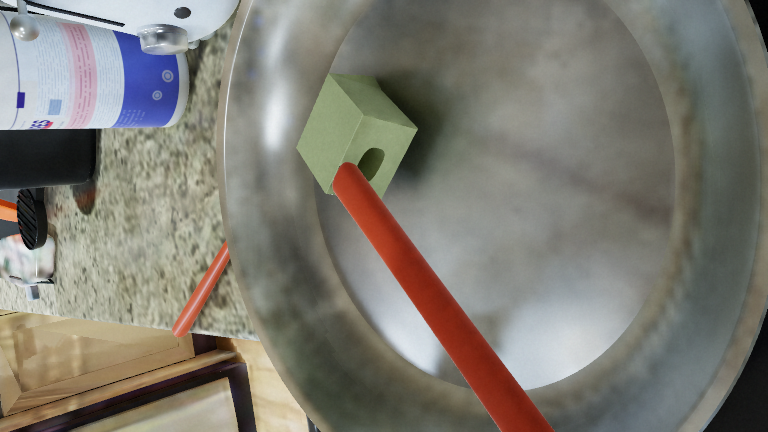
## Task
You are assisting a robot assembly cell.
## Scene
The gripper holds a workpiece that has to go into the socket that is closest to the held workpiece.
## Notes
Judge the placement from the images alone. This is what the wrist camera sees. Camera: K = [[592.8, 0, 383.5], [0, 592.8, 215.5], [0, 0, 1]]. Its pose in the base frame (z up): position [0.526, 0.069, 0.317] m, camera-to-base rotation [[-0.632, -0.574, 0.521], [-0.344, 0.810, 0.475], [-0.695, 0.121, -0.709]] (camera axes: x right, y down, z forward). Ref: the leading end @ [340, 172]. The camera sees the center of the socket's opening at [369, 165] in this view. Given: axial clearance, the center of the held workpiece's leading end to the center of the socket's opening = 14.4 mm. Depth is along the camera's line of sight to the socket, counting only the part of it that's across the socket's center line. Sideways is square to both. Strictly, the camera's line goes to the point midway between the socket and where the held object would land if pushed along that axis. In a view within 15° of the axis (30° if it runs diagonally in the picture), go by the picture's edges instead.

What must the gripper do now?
Move the workpiece 13.3 mm to the right and 19.7 mm away from the viewer. Then push it straight in.
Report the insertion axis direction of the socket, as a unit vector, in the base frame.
[0.96, 0.00, -0.27]
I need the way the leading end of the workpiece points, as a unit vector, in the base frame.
[0.96, 0.02, -0.28]
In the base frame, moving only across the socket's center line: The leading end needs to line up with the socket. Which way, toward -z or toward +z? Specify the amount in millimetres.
22.8 mm -z
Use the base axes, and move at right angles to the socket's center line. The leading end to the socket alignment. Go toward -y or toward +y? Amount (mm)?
2.7 mm +y
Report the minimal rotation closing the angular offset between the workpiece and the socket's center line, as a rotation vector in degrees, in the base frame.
[0, 0, -1]
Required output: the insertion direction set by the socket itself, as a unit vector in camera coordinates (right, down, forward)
[-0.42, -0.59, 0.69]
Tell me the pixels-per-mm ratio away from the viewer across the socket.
1.5
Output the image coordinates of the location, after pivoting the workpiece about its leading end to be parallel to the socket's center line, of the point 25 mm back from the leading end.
[361, 202]
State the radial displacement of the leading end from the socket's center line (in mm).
23.8
